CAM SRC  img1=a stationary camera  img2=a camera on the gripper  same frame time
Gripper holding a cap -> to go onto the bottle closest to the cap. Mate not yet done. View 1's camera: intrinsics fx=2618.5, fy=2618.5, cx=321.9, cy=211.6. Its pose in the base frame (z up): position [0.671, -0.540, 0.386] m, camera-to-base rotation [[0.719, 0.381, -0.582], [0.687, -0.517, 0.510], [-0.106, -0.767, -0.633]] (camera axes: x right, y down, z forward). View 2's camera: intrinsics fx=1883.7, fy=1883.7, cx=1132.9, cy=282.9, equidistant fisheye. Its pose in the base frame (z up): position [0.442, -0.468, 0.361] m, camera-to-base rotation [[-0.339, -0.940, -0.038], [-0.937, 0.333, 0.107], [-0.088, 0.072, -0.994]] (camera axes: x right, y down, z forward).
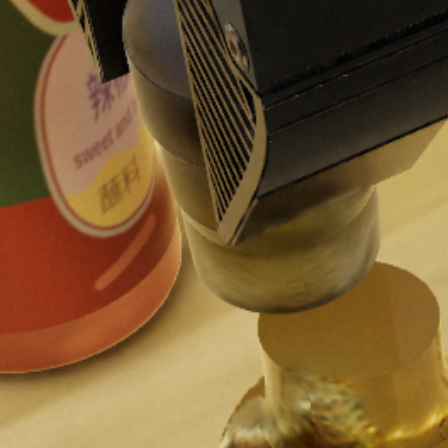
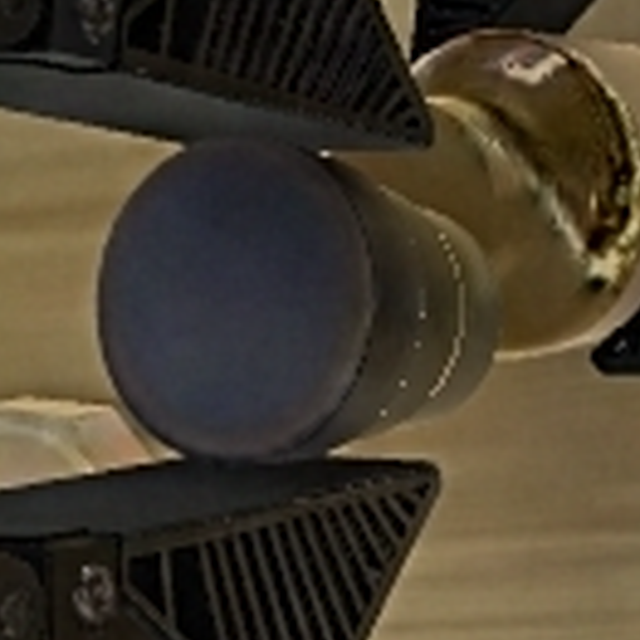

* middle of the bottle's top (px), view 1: [348, 320]
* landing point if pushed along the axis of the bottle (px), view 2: [420, 313]
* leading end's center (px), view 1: [287, 241]
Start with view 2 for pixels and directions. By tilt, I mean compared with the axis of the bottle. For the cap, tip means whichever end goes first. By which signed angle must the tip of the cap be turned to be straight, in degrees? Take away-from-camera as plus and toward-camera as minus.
-4.4°
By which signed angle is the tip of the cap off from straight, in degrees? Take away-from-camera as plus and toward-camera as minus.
+4.4°
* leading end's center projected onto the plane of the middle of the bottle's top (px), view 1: [291, 269]
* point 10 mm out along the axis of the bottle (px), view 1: [341, 264]
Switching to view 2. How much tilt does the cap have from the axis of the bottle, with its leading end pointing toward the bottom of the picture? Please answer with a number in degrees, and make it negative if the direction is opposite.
6.3
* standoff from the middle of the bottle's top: 5.0 mm
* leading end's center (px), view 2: [402, 317]
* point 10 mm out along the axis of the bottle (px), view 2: [366, 203]
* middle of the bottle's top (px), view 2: [404, 200]
